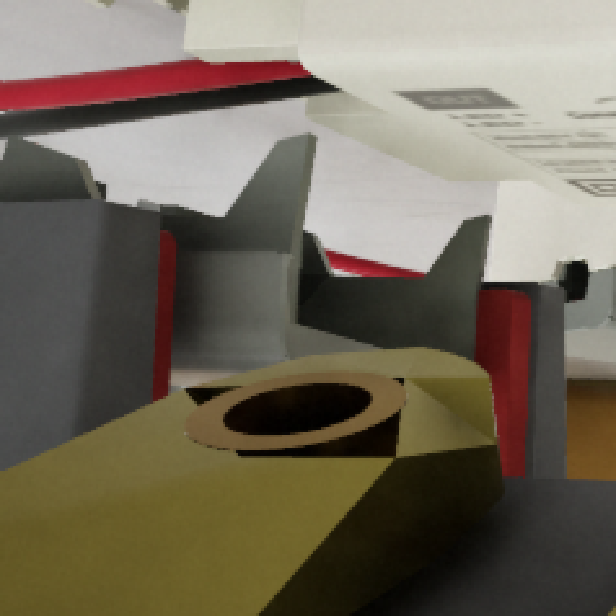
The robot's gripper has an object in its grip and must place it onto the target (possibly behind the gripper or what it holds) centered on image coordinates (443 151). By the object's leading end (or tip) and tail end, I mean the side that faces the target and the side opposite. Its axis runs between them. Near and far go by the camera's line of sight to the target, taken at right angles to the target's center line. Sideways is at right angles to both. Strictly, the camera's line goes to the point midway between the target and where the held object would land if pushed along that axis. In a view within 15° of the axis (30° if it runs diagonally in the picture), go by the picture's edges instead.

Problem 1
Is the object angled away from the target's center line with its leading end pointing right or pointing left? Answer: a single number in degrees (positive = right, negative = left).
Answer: -2
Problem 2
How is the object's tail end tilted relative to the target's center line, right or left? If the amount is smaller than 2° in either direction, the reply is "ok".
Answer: Right
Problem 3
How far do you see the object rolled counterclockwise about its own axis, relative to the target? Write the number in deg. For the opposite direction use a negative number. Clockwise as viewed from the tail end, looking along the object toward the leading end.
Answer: -12
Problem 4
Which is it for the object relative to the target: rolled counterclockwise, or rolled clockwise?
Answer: Clockwise
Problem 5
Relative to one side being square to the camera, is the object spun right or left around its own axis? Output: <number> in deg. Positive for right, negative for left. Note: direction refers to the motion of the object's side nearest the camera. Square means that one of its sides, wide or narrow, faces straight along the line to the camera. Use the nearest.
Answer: -28
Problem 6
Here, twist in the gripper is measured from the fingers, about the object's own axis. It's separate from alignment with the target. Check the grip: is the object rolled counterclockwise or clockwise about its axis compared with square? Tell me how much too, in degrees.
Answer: 13° clockwise
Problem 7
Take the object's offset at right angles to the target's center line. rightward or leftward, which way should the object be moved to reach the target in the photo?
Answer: rightward
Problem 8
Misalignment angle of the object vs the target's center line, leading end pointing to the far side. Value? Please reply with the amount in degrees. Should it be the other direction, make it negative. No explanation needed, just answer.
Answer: -3
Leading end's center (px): (284, 177)
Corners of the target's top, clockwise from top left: (297, 117), (439, 113), (571, 181), (447, 183)
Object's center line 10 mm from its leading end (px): (276, 296)
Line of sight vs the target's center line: 76°
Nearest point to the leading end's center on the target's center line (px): (439, 192)
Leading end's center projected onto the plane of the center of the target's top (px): (289, 135)
